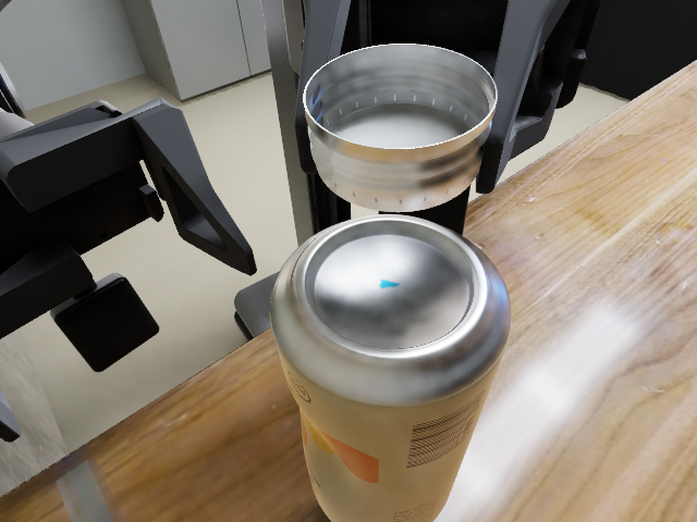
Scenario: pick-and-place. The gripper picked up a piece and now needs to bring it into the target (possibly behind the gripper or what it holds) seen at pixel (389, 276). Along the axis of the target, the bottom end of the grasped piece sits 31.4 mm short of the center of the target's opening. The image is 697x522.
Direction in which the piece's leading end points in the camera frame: [0.06, 0.63, 0.77]
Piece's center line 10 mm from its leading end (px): x=397, y=119
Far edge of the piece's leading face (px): x=399, y=111
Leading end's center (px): x=397, y=157
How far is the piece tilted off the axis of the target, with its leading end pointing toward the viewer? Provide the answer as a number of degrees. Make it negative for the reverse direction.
-4.3
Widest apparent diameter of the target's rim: 170 px
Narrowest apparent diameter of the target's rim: 126 px
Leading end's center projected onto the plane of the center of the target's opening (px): x=391, y=253
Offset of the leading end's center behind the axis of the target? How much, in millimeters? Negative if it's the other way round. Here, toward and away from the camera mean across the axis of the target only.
+8.4
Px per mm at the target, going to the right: 3.8
